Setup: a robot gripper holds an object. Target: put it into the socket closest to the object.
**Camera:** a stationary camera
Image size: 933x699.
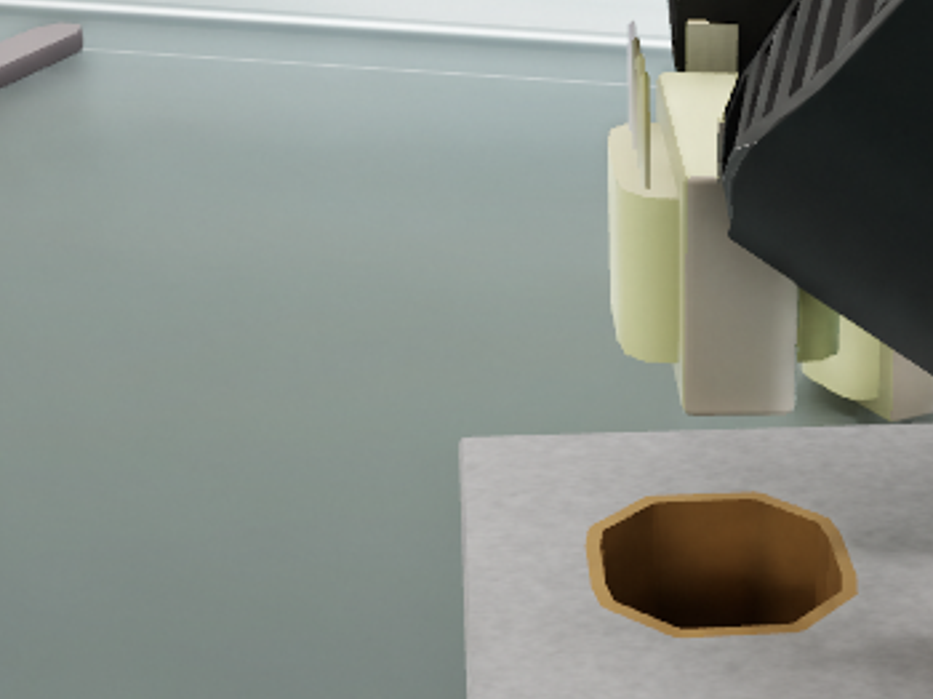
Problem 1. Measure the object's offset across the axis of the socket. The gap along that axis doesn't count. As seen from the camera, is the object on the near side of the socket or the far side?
near
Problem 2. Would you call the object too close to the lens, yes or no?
Yes
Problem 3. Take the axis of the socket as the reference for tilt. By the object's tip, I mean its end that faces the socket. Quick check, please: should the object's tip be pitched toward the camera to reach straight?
Yes
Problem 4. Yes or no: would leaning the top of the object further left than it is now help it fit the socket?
yes
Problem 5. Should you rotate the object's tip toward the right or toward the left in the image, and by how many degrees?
Toward the right, 2°
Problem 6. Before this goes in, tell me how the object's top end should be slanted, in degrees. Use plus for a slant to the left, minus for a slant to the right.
+2°
